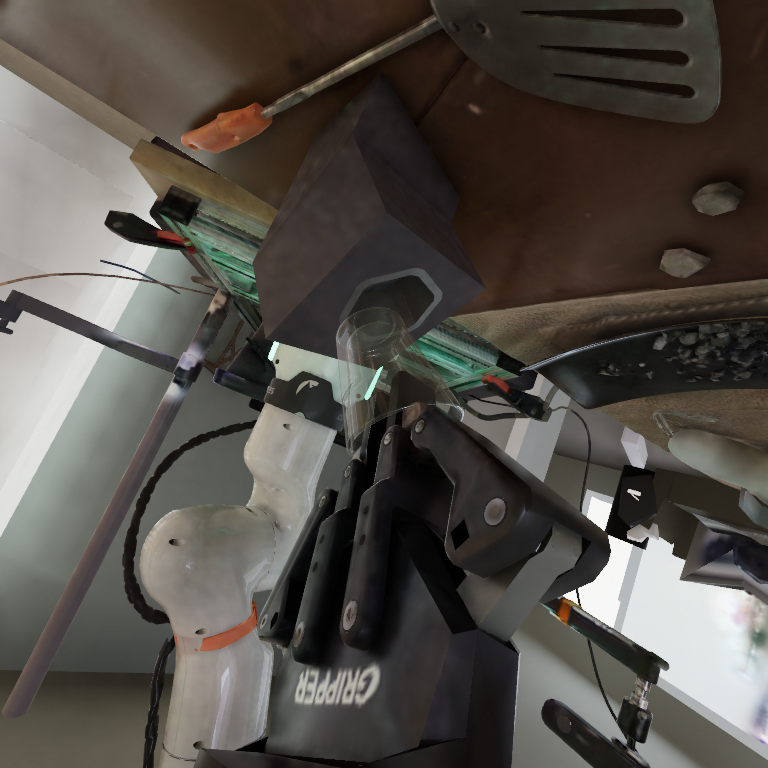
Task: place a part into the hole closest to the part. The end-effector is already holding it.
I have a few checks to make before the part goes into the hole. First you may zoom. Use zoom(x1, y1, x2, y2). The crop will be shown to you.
zoom(250, 230, 490, 470)
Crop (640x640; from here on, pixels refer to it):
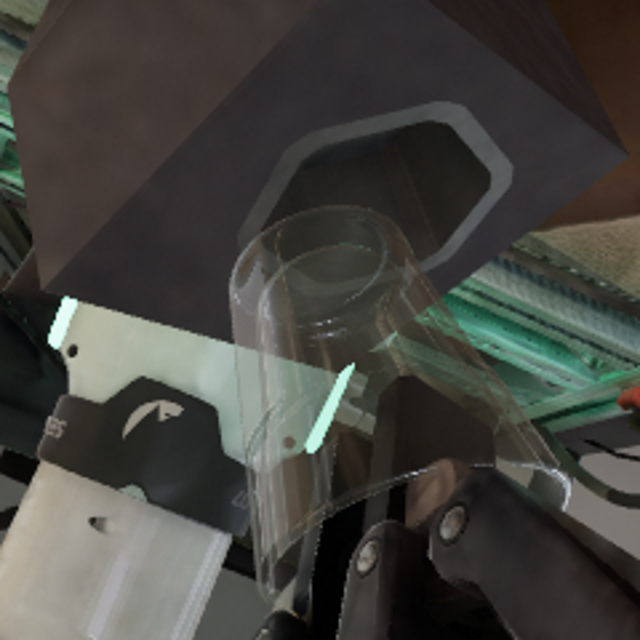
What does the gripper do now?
Tilt the part's back end 4 deg away from the camera, pivoting on its leading end. Shift the part 14.8 mm right and 6.1 mm towards the camera. Then guide it straight in.
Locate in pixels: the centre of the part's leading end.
x=316, y=267
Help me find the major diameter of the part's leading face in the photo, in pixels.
181
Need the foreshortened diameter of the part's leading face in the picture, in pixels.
114
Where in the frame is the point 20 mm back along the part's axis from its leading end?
x=345, y=347
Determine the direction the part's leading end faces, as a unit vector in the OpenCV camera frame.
[-0.29, -0.82, 0.50]
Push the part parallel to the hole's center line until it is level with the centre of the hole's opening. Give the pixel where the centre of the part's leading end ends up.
x=312, y=253
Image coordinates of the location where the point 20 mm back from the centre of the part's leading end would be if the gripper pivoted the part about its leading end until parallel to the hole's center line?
x=344, y=351
